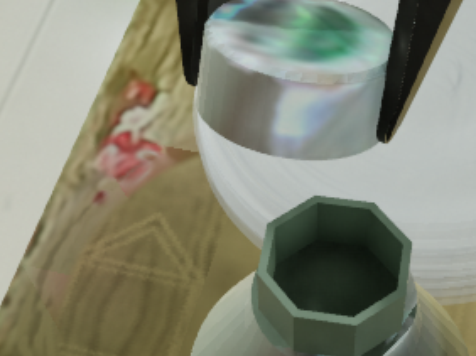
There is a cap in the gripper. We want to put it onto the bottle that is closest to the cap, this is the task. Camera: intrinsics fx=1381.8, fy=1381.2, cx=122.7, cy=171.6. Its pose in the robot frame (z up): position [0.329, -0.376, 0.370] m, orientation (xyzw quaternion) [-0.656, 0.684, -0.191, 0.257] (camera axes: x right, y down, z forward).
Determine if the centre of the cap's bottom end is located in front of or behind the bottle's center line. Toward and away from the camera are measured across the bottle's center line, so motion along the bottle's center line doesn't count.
Behind

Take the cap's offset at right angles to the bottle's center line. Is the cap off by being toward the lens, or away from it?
Away from the lens, 14 mm.

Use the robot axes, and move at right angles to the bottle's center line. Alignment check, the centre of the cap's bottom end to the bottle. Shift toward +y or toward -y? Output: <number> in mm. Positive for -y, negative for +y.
6

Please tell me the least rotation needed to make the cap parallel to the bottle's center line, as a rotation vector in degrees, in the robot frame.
[-10, -22, 0]

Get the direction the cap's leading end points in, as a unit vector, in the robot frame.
[-0.37, 0.17, -0.91]

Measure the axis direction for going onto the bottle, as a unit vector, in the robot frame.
[0.00, 0.00, -1.00]

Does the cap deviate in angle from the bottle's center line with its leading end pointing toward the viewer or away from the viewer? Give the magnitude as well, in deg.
Toward, 23 deg

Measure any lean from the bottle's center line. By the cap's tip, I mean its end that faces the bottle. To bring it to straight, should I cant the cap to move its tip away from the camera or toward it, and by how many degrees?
Tip away from the camera, 23°

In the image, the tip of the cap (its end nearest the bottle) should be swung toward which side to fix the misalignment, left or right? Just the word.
right

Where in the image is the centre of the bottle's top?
x=334, y=257

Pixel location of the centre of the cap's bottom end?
x=290, y=113

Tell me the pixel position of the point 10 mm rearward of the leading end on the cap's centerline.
x=299, y=56

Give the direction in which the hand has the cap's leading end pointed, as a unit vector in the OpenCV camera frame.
[-0.08, 0.85, 0.51]

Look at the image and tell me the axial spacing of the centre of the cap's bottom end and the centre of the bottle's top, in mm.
19 mm

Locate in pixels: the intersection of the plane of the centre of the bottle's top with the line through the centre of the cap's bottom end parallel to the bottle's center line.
x=291, y=184
